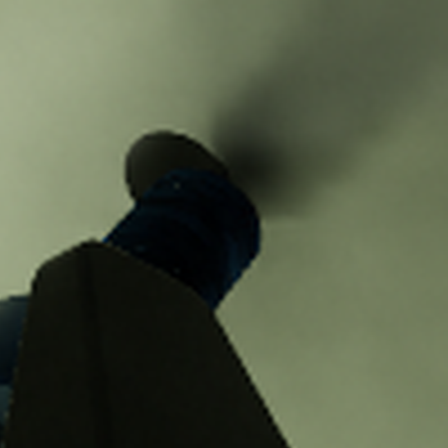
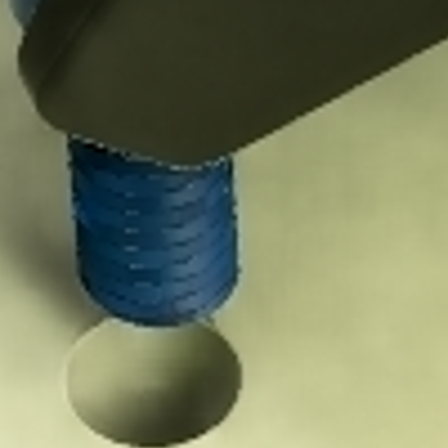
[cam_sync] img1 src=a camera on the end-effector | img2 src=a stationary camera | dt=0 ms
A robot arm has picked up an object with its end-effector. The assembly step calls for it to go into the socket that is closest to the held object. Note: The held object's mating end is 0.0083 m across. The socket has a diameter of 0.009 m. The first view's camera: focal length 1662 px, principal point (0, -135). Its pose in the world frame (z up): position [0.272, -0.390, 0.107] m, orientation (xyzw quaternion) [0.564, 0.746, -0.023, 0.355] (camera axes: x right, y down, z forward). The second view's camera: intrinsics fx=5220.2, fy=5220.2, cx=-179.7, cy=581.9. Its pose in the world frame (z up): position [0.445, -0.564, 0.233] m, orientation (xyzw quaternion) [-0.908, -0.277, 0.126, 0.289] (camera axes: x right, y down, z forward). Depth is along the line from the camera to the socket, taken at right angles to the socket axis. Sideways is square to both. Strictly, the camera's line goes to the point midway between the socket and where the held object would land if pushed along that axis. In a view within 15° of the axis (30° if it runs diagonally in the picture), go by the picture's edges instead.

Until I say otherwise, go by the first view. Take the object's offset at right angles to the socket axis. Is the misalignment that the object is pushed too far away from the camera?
No
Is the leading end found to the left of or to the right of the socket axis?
Right
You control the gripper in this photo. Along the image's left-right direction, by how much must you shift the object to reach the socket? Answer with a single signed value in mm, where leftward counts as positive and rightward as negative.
+2.7 mm
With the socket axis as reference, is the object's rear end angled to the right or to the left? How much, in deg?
1° right
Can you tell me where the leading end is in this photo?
(206, 218)
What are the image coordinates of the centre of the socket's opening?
(179, 189)
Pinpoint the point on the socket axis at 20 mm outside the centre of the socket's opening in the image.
(26, 353)
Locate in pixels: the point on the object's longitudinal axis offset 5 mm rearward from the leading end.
(175, 255)
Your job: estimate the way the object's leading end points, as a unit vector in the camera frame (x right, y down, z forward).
[0.51, -0.32, 0.80]
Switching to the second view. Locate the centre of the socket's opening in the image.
(152, 377)
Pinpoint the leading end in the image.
(159, 274)
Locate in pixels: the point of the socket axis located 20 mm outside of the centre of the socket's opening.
(145, 122)
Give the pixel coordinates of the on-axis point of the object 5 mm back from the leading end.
(154, 206)
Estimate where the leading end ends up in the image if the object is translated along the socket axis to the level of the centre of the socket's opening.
(160, 316)
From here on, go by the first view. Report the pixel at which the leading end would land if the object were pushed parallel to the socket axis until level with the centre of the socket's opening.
(229, 192)
